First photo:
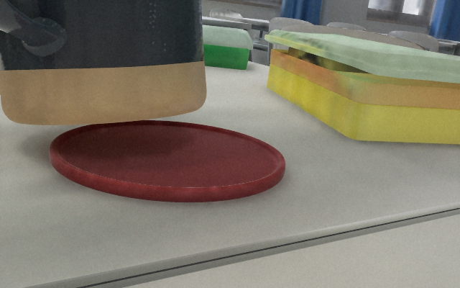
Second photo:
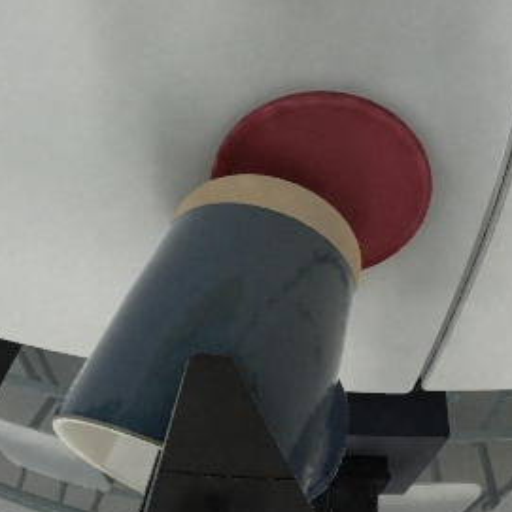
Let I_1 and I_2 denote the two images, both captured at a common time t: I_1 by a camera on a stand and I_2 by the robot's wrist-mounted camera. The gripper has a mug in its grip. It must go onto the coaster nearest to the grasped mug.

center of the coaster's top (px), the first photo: (171, 147)
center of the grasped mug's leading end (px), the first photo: (109, 113)
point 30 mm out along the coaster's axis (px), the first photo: (176, 70)
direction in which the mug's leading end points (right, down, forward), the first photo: [0.05, 0.99, 0.16]
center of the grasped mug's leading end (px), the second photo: (268, 244)
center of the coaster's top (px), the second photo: (320, 198)
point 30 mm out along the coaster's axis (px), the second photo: (319, 250)
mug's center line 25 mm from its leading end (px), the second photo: (250, 291)
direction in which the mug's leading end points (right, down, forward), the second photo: [0.36, -0.60, 0.71]
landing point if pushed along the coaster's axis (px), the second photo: (270, 229)
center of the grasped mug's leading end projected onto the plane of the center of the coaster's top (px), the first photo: (108, 136)

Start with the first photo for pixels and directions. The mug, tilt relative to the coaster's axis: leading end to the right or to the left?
right

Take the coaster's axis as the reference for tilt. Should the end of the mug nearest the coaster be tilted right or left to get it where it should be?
left

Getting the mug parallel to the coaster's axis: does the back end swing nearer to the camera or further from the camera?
nearer

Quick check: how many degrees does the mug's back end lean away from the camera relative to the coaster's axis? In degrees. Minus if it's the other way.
7

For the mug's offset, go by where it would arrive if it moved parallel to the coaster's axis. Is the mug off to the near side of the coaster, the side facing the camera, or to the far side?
far

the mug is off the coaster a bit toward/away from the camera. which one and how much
away, 11.2 mm

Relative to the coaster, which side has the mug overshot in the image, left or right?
Left

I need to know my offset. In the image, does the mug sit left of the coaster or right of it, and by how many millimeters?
Left of it, 24.6 mm

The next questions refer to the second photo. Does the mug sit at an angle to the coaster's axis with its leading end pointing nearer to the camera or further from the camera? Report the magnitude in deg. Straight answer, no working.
4° nearer

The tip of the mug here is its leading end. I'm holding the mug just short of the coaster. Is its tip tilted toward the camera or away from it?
Toward the camera.
